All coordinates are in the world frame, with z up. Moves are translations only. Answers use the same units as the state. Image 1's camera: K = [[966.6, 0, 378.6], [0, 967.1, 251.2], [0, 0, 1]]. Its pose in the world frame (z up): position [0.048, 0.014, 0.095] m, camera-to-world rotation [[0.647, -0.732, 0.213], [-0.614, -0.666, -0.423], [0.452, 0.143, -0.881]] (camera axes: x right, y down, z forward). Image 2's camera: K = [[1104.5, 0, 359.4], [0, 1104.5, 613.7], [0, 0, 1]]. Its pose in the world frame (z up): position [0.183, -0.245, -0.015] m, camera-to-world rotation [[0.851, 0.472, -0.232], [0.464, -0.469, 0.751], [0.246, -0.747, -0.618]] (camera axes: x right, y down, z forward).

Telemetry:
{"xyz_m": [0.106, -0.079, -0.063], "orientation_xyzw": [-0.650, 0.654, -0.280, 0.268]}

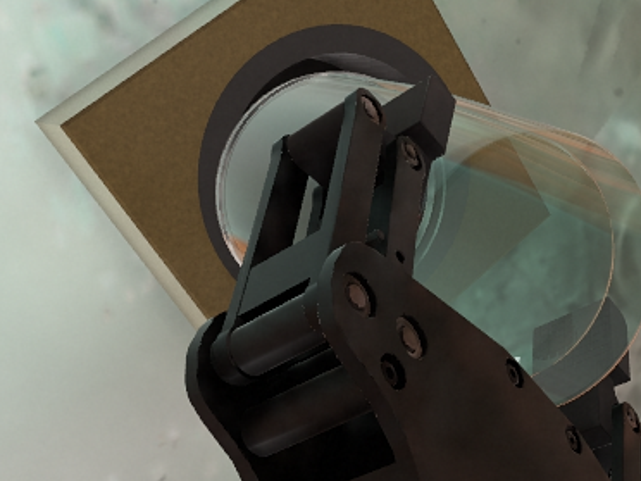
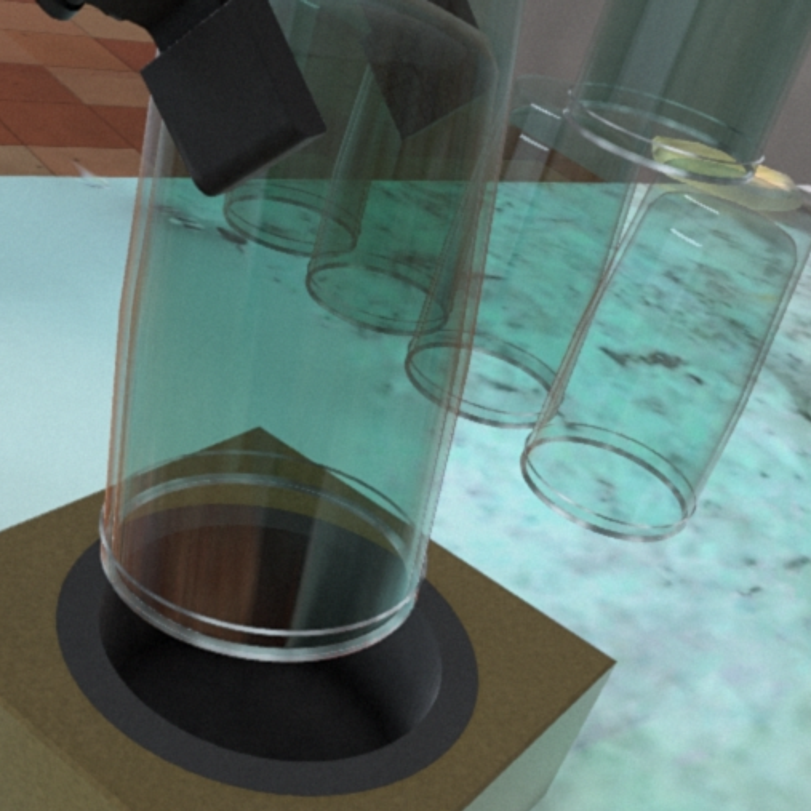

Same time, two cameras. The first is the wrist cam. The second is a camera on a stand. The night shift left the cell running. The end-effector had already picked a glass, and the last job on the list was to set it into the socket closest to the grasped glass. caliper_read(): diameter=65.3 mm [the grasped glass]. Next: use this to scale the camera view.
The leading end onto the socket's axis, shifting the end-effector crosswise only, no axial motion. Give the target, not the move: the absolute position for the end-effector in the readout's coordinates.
[0.114, -0.084, -0.063]
